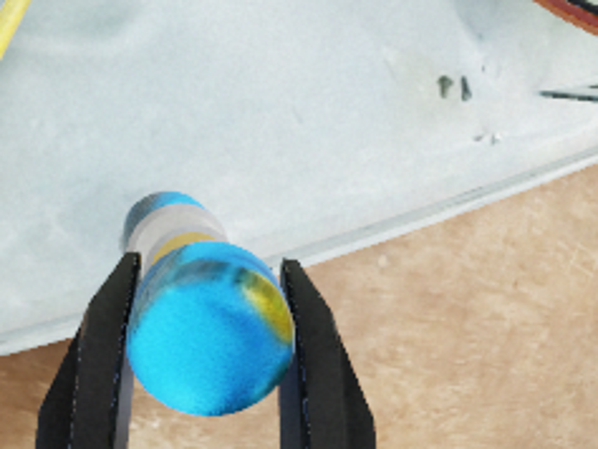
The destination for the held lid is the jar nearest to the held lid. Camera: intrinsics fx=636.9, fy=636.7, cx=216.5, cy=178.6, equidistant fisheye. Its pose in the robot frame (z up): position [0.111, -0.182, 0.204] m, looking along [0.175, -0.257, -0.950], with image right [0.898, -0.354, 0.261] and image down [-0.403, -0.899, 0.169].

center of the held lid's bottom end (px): (209, 312)
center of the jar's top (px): (191, 272)
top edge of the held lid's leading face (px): (209, 239)
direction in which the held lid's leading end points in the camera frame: [-0.03, -0.17, 0.98]
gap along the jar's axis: 36.2 mm
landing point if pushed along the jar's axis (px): (176, 264)
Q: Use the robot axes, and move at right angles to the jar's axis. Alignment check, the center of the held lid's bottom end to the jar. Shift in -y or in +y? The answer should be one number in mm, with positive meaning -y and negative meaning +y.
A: 4.1
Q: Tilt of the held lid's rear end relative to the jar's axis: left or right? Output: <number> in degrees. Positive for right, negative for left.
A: -13.5
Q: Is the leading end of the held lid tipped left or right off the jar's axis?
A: right
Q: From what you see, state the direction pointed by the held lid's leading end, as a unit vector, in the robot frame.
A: [0.22, -0.09, -0.97]
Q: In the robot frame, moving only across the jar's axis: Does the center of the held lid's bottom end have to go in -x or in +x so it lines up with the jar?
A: +x
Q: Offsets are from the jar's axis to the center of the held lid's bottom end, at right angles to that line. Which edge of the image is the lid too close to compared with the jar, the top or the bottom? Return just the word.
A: top
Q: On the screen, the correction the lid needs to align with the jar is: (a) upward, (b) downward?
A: (b) downward
